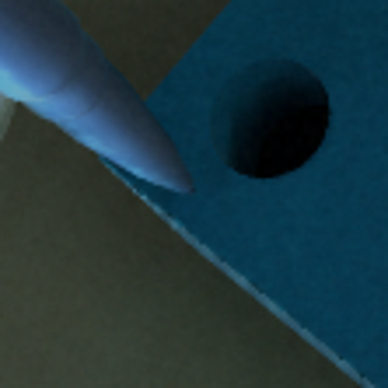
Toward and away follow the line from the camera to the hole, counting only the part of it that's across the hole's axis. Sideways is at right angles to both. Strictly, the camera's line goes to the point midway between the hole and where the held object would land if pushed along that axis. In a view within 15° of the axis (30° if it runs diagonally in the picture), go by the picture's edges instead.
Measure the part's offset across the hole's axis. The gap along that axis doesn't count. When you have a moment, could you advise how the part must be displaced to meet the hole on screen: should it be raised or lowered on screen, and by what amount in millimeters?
Raised, 9 mm
